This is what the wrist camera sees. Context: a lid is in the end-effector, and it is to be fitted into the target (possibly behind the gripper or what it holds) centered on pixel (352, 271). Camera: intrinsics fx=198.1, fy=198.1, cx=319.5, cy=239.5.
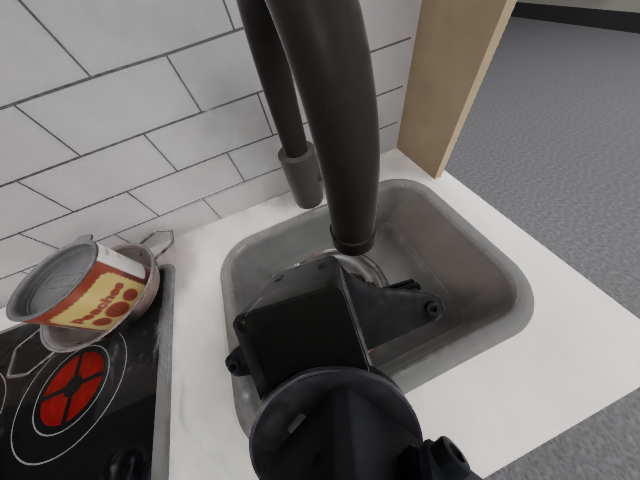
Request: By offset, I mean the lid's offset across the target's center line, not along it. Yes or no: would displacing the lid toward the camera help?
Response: No
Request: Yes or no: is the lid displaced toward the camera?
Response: Yes
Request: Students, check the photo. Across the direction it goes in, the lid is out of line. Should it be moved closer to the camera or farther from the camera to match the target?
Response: Farther
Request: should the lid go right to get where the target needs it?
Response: yes
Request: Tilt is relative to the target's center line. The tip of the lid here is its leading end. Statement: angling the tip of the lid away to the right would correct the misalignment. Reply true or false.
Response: false
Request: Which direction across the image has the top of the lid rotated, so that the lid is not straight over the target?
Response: Left
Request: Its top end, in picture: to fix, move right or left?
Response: right
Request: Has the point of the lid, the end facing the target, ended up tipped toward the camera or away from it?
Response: Away from it
